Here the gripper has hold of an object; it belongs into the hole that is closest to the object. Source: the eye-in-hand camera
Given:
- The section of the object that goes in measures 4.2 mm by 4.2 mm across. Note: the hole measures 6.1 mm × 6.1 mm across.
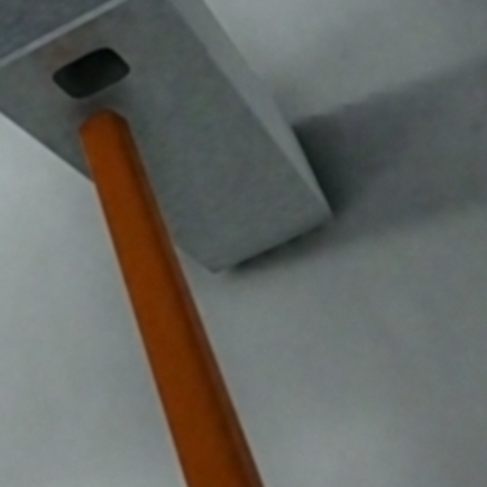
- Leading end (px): x=101, y=121
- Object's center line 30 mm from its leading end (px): x=215, y=456
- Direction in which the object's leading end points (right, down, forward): [-0.29, -0.76, 0.59]
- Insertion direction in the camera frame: [-0.28, -0.77, 0.58]
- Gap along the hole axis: 1.2 mm
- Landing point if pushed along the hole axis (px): x=97, y=110
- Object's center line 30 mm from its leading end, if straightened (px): x=214, y=457

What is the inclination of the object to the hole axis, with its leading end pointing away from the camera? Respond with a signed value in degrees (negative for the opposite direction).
0.8

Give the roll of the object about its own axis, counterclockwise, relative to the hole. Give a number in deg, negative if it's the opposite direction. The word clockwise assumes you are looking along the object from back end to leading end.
6.9

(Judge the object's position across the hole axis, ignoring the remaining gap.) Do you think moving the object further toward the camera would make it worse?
No

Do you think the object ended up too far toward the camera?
No

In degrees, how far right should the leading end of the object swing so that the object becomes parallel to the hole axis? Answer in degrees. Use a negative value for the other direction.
0.2
